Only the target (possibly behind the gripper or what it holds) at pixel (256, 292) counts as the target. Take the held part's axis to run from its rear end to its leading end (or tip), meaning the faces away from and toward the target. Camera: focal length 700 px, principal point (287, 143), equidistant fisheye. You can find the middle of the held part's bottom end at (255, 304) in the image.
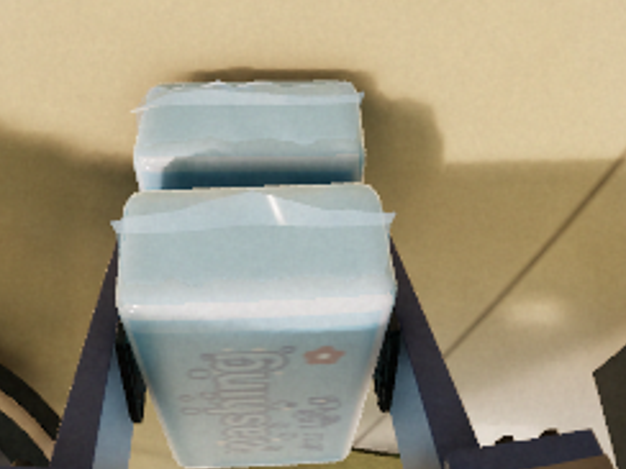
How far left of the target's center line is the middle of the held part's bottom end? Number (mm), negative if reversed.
0
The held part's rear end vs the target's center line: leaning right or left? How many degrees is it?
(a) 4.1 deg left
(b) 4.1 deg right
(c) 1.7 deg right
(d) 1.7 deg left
b
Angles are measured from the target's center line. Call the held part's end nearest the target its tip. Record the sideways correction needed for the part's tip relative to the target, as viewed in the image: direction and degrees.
Right, 4.1°
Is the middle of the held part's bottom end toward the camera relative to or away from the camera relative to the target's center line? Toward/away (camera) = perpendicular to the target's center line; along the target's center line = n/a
toward
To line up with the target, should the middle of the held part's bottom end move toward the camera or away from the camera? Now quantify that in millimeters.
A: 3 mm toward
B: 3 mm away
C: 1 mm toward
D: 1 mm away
B
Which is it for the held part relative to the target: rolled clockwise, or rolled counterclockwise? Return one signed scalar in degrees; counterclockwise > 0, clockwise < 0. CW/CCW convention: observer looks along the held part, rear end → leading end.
-1.9
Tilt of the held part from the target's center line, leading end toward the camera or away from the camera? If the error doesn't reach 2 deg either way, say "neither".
toward
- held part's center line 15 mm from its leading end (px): (257, 357)
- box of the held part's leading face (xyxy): [129, 176, 373, 383]
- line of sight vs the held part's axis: 59.5 deg
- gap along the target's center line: 6 mm
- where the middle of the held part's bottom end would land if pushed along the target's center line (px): (255, 285)
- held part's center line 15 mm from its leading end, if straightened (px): (253, 355)
